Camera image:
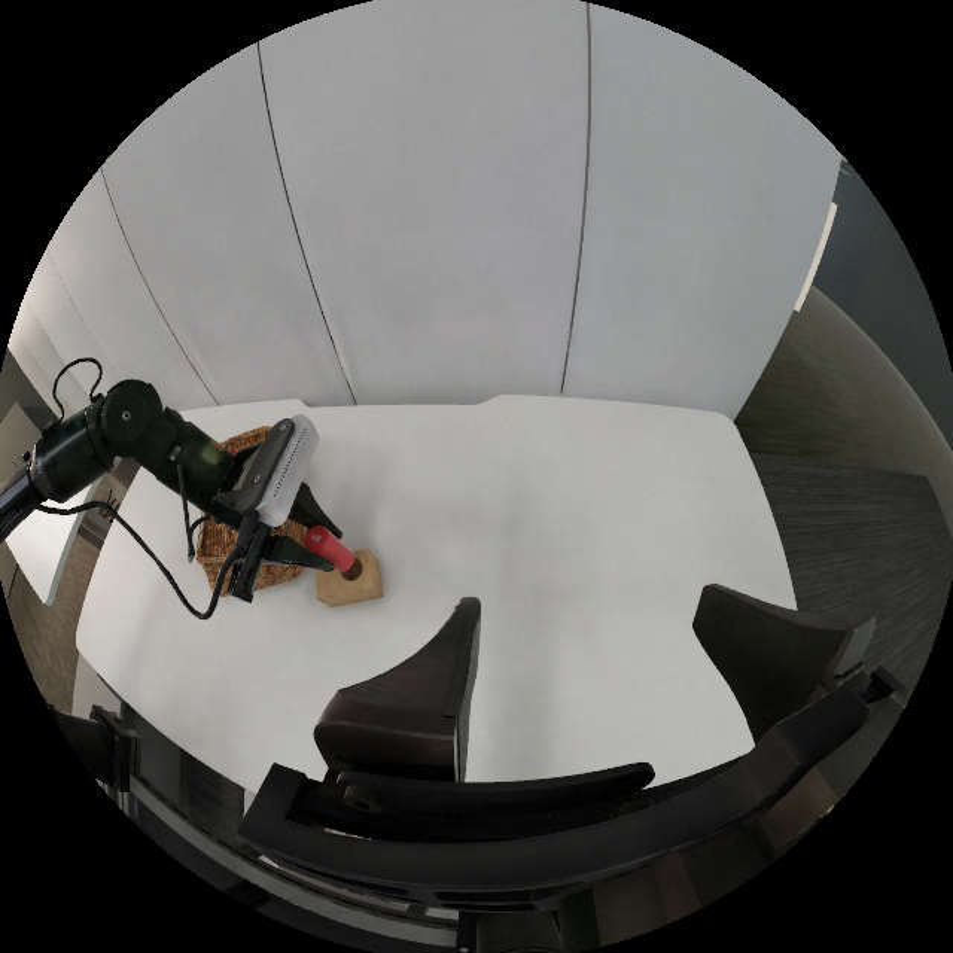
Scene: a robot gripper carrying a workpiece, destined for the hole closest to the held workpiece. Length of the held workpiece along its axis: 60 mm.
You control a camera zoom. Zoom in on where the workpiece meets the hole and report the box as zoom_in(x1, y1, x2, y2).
zoom_in(280, 480, 430, 630)
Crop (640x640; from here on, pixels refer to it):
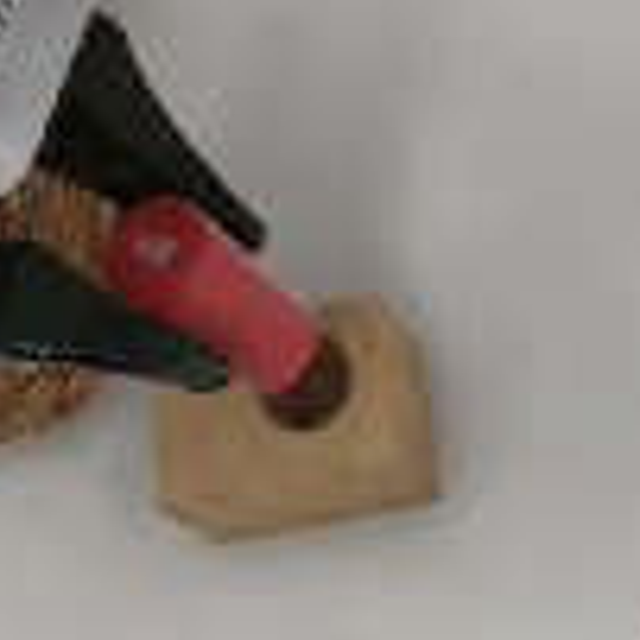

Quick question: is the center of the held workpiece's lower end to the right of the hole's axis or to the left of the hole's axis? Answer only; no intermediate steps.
right

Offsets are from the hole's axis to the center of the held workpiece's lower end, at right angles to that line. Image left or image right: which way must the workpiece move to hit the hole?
Image left

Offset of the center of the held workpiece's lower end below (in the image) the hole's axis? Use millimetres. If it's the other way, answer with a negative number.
+2.6

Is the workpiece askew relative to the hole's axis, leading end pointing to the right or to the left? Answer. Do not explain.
right

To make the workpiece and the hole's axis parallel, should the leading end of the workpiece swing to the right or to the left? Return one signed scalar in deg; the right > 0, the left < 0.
-5
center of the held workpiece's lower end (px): [269, 343]
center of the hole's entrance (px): [304, 380]
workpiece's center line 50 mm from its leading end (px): [173, 263]
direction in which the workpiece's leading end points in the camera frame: [0.13, 0.57, 0.81]

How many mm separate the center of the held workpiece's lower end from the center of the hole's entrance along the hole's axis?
Unclear at this size: about 22 to 64 mm. A closer look would settle it.
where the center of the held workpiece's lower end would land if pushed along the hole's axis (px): [318, 390]
